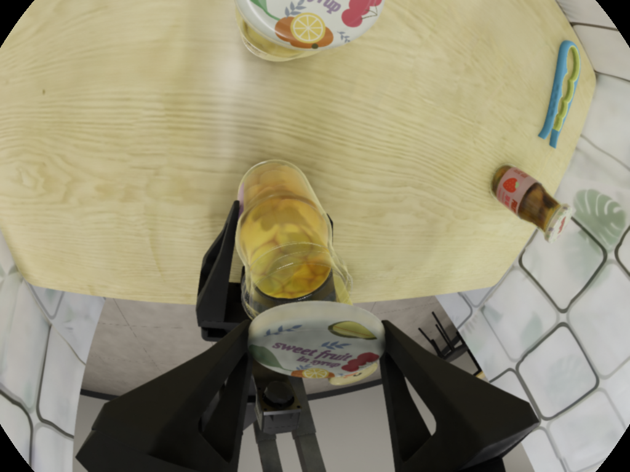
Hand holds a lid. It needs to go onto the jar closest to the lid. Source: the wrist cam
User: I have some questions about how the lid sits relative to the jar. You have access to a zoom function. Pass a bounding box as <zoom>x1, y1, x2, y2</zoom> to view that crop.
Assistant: <zoom>190, 200, 410, 420</zoom>
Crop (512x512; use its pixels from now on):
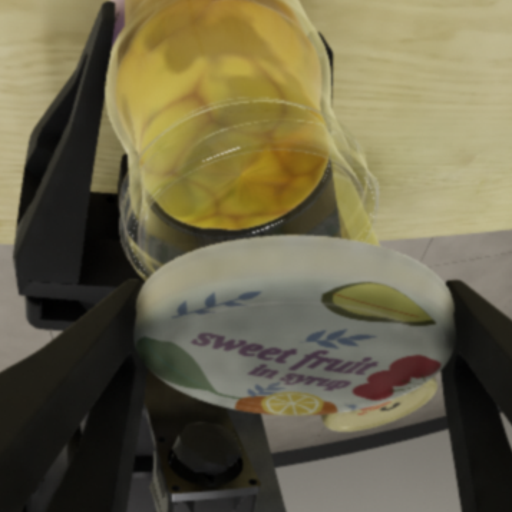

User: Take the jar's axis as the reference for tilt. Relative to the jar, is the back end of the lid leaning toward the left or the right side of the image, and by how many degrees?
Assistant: Toward the left side, 14 degrees

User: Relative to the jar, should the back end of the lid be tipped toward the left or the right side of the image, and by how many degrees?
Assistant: Toward the right side, 14 degrees

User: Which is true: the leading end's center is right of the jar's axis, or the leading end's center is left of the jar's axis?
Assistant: Right

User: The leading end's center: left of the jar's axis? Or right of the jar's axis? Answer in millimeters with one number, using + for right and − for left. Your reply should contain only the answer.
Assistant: 2.8

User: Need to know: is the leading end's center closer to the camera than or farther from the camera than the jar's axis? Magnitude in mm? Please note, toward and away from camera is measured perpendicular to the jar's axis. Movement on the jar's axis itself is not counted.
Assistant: 1.9 mm farther

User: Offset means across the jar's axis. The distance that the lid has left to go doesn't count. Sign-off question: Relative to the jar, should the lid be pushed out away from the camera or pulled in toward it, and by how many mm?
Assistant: In toward the camera, 1.9 mm

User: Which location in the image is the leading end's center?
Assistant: (294, 325)

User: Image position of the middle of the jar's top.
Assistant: (256, 240)

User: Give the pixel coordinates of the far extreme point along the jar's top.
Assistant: (274, 303)

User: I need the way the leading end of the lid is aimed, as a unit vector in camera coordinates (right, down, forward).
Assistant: [0.01, -0.62, 0.78]

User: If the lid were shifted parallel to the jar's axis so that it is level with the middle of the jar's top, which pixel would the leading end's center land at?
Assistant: (271, 242)

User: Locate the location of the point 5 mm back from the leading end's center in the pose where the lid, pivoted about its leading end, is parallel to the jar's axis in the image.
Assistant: (301, 348)
